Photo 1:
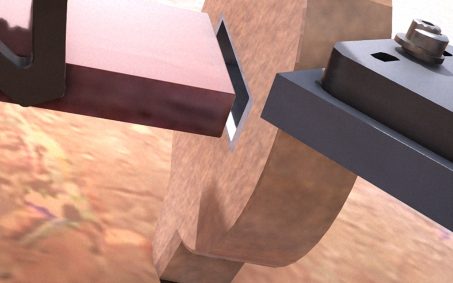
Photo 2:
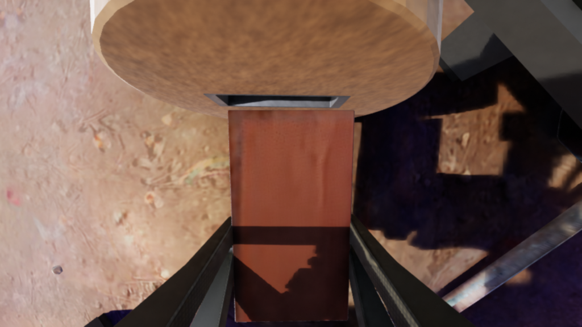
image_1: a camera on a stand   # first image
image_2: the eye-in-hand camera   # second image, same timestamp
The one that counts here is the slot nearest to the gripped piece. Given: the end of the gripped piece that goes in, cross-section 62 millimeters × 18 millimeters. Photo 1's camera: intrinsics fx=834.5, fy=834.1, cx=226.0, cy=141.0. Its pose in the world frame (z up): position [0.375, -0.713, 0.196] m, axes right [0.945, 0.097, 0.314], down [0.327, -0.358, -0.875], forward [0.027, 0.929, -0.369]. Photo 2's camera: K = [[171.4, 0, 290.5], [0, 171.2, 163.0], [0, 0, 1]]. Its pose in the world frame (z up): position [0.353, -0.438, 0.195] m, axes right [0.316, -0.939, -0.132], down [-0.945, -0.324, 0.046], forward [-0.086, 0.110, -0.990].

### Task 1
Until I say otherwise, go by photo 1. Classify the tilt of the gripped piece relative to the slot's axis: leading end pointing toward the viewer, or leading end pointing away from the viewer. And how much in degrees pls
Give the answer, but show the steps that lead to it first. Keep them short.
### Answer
If it were straight, the gripped piece would be seen about 74° from end-on
It's seen about 74° from end-on
Its back end leans 74 - 74 = 0°
=> 0°
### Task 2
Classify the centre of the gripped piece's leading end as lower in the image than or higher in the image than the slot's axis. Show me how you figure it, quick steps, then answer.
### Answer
Leading end at [214, 71], slot at [226, 76]
Gap along the axis ≈ 7.3 mm
Pushed straight in, it lands at [233, 76]
Its miss has a component of 1.7 px toward the top of the picture
Scale that way ≈ 2.67 px/mm
Offset = 1.7 / 2.67 = 0.6 mm
=> higher
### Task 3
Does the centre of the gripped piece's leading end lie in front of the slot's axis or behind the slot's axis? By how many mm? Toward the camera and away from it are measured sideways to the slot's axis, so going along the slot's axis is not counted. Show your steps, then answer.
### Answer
Photo 1: leading end at [214, 71], slot at [226, 76]
Photo 2: leading end at [291, 113], slot at [278, 101]
Let g be the gap along the axis, d the offset away from photo 1's camera, and s the offset downward in photo 1
s ≈ -0.7 mm
In photo 1 it looks 4.6 mm out along the axis: 0.96 g + 0.29 d = 4.6
In photo 2 it looks 6.8 mm across the axis (right is positive): -0.86 d + 0.5 s = 6.8
Solving: g = 7.3 mm, d = -8.3 mm
=> in front, 8.3 mm
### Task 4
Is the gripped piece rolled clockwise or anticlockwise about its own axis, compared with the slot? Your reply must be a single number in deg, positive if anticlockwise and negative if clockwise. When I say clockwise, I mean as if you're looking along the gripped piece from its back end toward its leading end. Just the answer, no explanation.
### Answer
-1
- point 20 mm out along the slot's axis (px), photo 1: [176, 64]
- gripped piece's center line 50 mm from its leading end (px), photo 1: [79, 46]
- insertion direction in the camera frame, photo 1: [0.93, 0.20, 0.31]
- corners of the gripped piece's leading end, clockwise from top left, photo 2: [227, 109], [355, 109], [343, 116], [238, 116]
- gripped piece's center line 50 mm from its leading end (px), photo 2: [291, 204]
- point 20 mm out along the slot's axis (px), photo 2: [278, 137]
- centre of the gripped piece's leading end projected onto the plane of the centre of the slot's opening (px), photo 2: [291, 99]
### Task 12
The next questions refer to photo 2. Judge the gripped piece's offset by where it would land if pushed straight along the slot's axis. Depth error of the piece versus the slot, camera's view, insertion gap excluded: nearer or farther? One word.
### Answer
nearer
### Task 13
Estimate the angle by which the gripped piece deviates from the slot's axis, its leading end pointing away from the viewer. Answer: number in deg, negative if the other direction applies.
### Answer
-3
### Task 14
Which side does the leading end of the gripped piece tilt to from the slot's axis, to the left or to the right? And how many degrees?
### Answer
left, 1°
